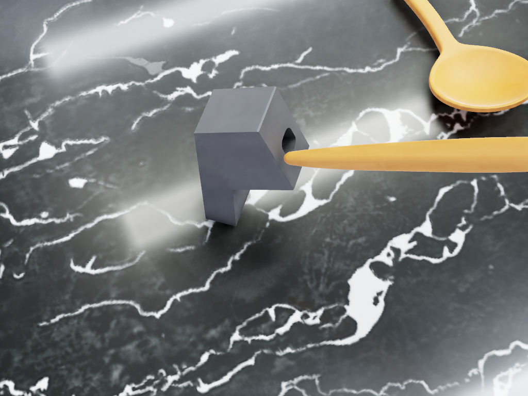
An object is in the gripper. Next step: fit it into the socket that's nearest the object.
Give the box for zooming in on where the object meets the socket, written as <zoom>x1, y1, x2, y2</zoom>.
<zoom>240, 90, 370, 220</zoom>
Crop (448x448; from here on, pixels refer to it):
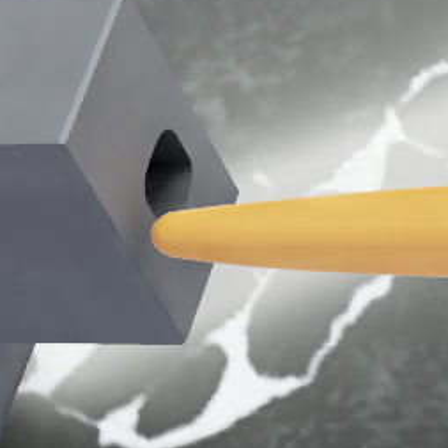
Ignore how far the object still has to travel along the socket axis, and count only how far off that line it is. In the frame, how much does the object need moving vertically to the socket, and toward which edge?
5.2 mm, toward the top edge
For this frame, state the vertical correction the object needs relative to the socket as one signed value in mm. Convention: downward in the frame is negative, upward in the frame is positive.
+5.2 mm
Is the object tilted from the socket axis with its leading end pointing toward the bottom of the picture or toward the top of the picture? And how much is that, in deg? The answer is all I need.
Down, 1°
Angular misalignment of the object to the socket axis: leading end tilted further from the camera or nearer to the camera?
Further
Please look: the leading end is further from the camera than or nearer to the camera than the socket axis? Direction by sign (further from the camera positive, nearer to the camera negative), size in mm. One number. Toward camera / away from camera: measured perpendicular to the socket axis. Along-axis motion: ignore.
-7.1
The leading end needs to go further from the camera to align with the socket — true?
Yes
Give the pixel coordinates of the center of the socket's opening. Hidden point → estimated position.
[169, 181]
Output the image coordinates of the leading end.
[154, 234]
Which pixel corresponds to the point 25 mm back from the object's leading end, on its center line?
[371, 230]
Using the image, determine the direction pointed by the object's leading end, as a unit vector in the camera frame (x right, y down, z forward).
[-0.79, -0.01, 0.61]
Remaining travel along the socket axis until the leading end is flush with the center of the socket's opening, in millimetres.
2.1 mm
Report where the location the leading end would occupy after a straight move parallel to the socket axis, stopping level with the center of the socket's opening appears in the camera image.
[135, 234]
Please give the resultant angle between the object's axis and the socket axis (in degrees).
8°
